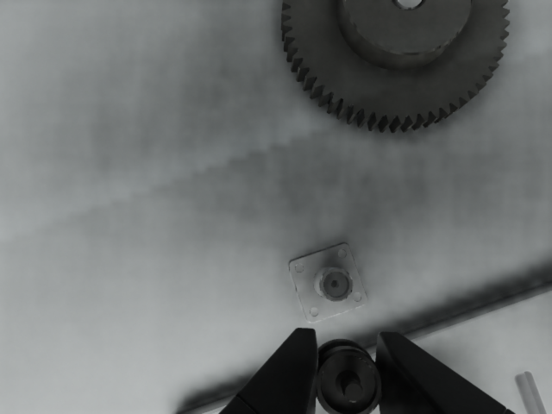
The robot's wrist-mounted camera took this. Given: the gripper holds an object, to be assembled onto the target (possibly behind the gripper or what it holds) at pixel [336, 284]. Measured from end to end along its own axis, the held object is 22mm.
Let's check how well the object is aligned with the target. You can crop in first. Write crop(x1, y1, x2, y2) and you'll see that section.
crop(240, 164, 490, 414)
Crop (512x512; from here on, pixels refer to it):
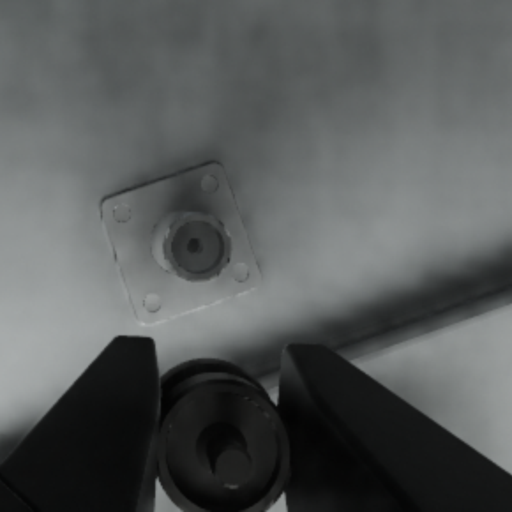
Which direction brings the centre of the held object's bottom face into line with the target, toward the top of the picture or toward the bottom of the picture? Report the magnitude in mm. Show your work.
Leading end at [207, 426], target at [198, 247]
Gap along the axis ≈ 6.9 mm
Pushed straight on, it lands at [198, 413]
Its miss has a component of 166.6 px toward the bottom of the picture
Scale that way ≈ 8.68 px/mm
Offset = 166.6 / 8.68 = 19.2 mm
=> up, 19.2 mm
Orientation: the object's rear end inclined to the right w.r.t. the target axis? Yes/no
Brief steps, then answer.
Leading end at [207, 426]
20 mm back along its center line: [229, 462]
If it were straight, that would be at [242, 472]
The difference has a component of 12.0 px to the left
At about 10.97 px/mm, that's 12.0 / 10.97 = 1.1 mm
Its rear end leans asin(1.1 / 20) = 3° that way, so its leading end points to the right
=> no
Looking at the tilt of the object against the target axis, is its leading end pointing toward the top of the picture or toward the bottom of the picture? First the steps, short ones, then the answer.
Leading end at [207, 426]
20 mm back along its center line: [229, 462]
If it were straight, that would be at [242, 472]
The difference has a component of 9.9 px toward the top of the picture
At about 11.42 px/mm, that's 9.9 / 11.42 = 0.9 mm
Its rear end leans asin(0.9 / 20) = 3° that way, so its leading end points toward the bottom of the picture
=> down
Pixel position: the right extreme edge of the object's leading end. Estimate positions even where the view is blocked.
[274, 426]
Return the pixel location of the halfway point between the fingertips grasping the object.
[202, 387]
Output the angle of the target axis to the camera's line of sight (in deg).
9°
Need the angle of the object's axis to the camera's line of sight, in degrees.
11°
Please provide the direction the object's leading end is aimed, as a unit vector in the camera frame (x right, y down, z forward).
[0.03, 0.16, 0.99]
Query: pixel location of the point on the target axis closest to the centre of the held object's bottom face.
[207, 249]
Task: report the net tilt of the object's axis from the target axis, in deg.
4°
